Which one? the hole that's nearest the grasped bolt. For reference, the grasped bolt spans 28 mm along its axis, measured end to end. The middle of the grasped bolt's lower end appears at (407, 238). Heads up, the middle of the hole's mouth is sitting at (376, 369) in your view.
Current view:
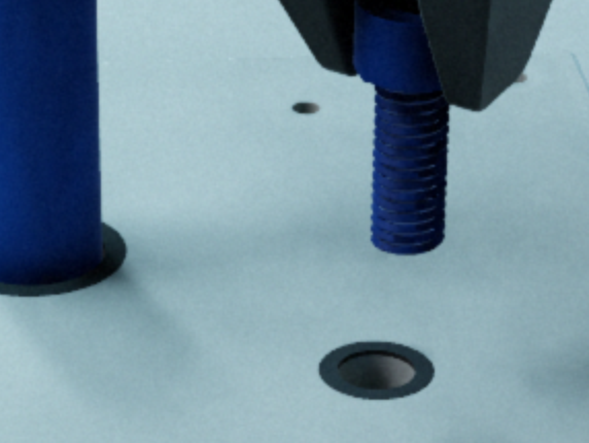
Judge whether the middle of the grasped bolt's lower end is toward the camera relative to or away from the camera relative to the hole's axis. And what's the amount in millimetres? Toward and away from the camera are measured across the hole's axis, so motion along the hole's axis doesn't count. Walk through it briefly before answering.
Leading end at (407, 238), hole at (376, 369)
Gap along the axis ≈ 18.2 mm
Pushed straight in, it lands at (402, 381)
Its miss has a component of 11.2 px toward the camera
Scale that way ≈ 4.5 px/mm
Offset = 11.2 / 4.5 = 2.5 mm
So: Toward, 2.5 mm
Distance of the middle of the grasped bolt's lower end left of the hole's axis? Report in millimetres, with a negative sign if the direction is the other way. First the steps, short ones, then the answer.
Leading end at (407, 238), hole at (376, 369)
Gap along the axis ≈ 18.2 mm
Pushed straight in, it lands at (402, 381)
Its miss has a component of 26.6 px right
Scale that way ≈ 8.89 px/mm
Offset = 26.6 / 8.89 = 3.0 mm
So: -3.0
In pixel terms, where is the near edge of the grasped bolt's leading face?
(407, 256)
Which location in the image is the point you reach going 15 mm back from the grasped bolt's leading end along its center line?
(411, 114)
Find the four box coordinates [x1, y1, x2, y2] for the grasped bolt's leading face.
[370, 221, 444, 255]
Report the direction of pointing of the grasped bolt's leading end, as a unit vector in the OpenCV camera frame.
[-0.02, 0.87, 0.49]
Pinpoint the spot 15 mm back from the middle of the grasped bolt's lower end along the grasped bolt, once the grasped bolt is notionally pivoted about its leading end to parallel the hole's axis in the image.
(411, 113)
